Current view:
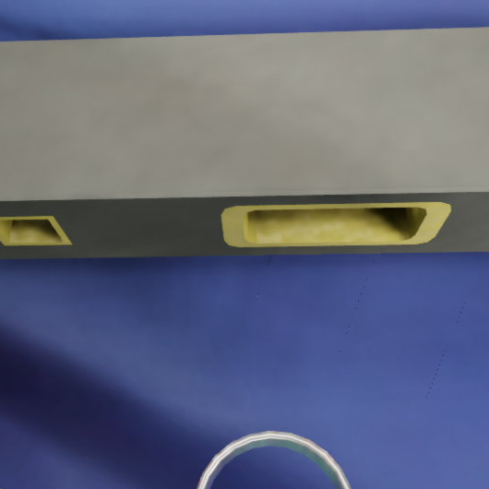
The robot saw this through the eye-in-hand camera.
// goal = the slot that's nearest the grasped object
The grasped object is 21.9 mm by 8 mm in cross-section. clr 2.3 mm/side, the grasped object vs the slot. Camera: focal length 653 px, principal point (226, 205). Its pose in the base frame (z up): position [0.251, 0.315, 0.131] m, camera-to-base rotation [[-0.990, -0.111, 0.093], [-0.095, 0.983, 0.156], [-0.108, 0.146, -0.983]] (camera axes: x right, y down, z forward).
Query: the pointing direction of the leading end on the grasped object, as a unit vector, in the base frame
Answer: [0.16, -0.81, -0.56]

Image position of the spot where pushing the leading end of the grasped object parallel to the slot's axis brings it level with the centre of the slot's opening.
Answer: (263, 219)

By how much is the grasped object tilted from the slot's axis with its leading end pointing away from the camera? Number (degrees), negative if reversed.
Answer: 0

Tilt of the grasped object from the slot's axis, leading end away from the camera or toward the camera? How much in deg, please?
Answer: 0°

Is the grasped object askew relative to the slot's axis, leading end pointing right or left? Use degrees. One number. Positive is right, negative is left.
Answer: -1

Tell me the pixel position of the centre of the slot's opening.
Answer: (331, 226)

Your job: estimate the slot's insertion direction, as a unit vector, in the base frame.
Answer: [0.14, -0.82, -0.55]

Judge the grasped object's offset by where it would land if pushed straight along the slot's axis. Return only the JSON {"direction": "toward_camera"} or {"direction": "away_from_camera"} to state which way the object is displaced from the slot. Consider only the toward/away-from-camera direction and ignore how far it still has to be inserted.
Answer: {"direction": "toward_camera"}

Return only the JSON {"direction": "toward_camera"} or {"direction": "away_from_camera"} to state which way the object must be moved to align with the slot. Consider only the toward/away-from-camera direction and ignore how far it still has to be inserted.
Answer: {"direction": "away_from_camera"}

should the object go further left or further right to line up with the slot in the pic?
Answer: further right

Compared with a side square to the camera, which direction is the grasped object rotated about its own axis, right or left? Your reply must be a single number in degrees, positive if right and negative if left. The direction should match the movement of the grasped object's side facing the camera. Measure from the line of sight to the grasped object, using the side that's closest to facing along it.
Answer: 2

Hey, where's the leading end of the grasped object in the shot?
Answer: (269, 434)

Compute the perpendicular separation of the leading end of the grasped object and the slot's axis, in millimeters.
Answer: 10.7 mm
